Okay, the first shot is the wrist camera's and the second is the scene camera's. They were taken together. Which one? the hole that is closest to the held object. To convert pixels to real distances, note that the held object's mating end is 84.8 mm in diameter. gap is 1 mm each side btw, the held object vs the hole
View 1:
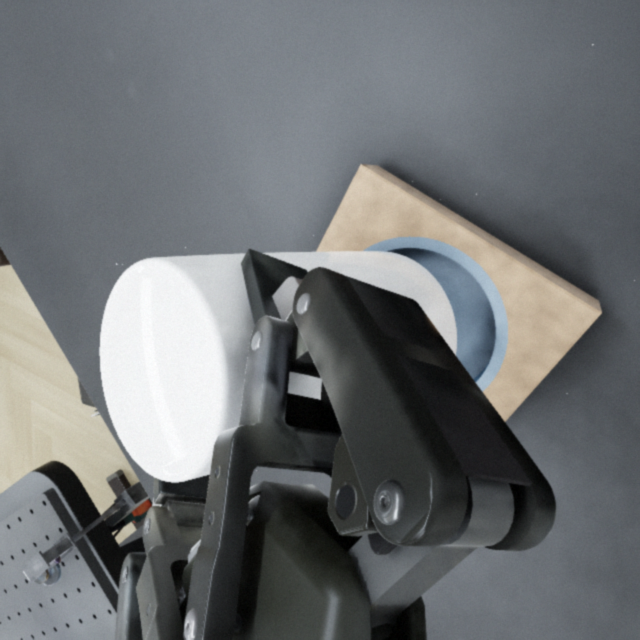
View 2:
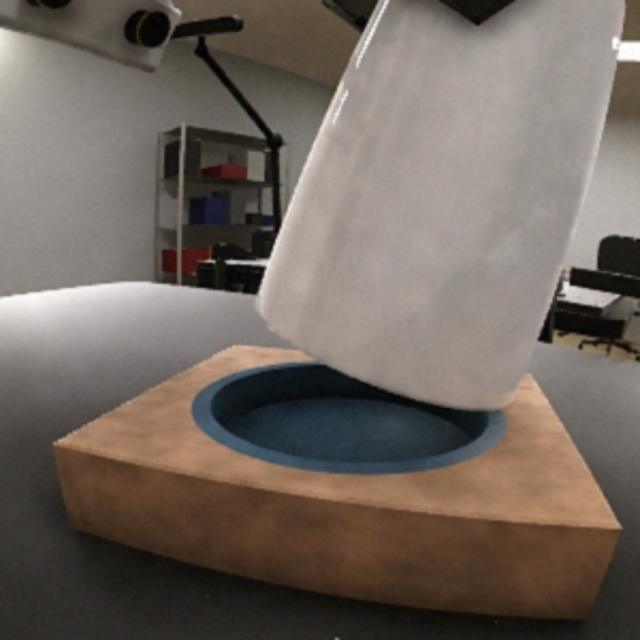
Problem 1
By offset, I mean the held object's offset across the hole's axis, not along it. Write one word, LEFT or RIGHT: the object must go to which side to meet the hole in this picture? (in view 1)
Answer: RIGHT
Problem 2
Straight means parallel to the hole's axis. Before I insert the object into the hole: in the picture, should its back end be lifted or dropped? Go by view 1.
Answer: Dropped
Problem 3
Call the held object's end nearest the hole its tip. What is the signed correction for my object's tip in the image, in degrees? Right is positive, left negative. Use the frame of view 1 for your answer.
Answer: -13.8°
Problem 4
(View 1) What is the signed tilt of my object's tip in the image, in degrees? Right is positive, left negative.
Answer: 13.8°
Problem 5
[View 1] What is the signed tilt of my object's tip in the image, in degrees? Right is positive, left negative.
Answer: 13.8°
